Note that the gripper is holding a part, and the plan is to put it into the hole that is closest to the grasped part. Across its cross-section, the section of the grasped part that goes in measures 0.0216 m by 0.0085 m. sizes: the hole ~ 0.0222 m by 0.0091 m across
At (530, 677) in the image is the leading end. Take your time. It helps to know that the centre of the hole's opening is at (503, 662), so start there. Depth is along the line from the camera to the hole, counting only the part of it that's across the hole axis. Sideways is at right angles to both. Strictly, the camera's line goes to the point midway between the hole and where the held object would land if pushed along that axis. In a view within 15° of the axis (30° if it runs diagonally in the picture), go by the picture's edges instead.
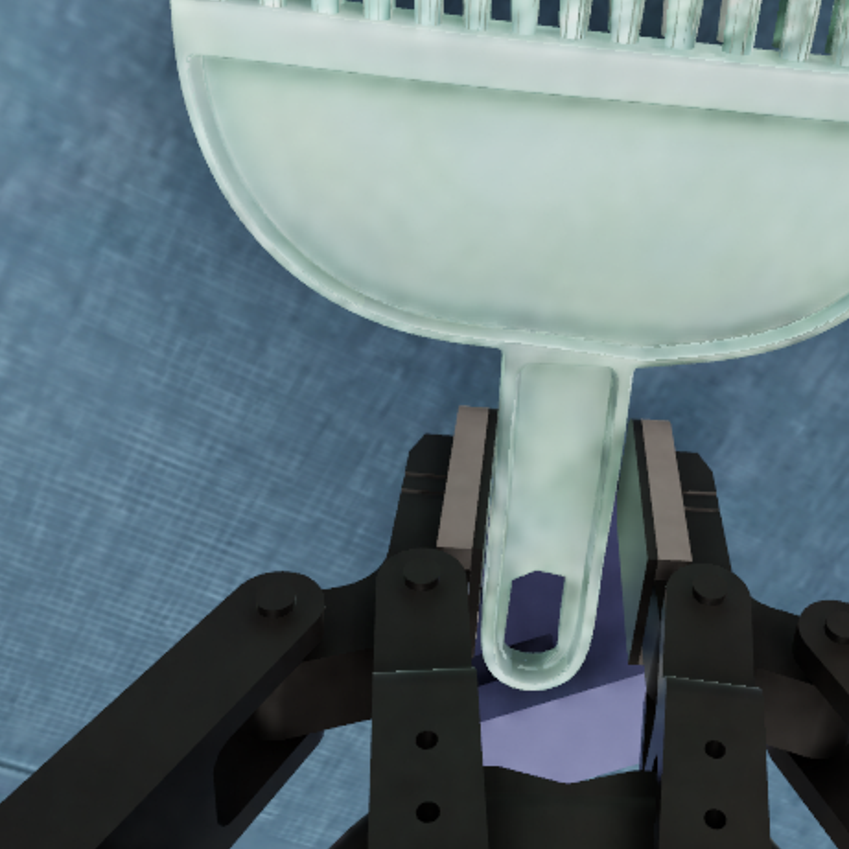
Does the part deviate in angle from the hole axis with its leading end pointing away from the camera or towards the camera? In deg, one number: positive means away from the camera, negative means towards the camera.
10
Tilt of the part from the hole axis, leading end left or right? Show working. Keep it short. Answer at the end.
Leading end at (530, 677)
50 mm back along its center line: (551, 478)
If it were straight, that would be at (439, 485)
The difference has a component of 102.1 px right
At about 5.65 px/mm, that's 102.1 / 5.65 = 18.1 mm
Its rear end leans asin(18.1 / 50) = 21° that way, so its leading end points left
=> left
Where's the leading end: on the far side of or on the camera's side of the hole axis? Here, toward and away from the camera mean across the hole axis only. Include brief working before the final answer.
Leading end at (530, 677), hole at (503, 662)
Gap along the axis ≈ 2.0 mm
Pushed straight in, it lands at (533, 683)
Its miss has a component of 33.0 px towards the camera
Scale that way ≈ 3.31 px/mm
Offset = 33.0 / 3.31 = 10.0 mm
=> camera's side
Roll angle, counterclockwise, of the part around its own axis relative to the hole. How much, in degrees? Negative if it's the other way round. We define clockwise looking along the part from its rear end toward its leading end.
-2
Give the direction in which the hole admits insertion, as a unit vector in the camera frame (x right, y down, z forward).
[0.27, 0.84, 0.46]
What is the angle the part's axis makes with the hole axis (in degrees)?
23°
